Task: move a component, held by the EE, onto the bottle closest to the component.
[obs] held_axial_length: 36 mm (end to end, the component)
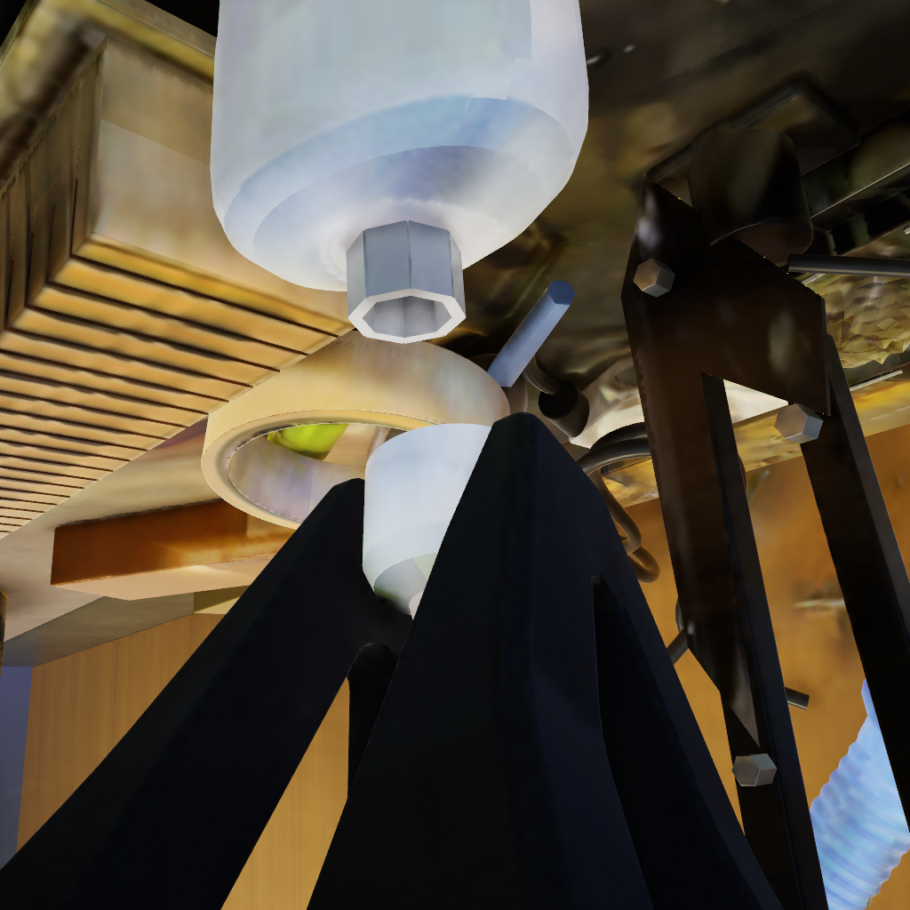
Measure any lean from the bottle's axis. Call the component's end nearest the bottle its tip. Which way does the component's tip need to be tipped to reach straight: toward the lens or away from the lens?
Toward the lens, by 15°.

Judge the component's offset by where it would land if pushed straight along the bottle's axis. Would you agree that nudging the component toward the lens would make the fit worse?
Yes

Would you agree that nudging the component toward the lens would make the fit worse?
Yes

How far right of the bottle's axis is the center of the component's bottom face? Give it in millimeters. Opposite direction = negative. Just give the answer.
4

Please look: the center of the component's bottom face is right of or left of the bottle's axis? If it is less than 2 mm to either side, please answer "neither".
right

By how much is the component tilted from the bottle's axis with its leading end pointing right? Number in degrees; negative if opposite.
2
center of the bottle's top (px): (407, 317)
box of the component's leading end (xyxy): [366, 423, 542, 515]
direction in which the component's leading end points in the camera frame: [-0.03, -0.84, 0.54]
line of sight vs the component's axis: 59 degrees
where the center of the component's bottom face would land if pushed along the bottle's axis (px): (442, 291)
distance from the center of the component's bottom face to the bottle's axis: 7 mm
